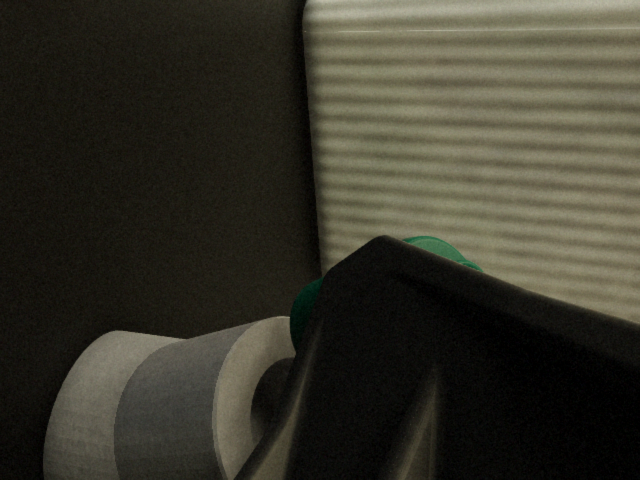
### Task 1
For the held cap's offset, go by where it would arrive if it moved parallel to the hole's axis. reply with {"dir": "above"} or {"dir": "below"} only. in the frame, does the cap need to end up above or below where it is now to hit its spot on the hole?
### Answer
{"dir": "below"}
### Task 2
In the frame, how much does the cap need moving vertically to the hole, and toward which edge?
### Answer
13.7 mm, toward the bottom edge
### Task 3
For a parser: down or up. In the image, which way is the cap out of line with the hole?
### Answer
up
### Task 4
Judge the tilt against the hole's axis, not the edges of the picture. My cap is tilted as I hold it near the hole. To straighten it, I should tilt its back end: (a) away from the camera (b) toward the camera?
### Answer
a
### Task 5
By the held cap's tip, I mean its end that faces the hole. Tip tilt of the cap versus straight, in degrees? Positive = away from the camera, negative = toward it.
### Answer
+12°
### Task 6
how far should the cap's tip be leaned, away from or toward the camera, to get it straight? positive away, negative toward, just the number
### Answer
-12°
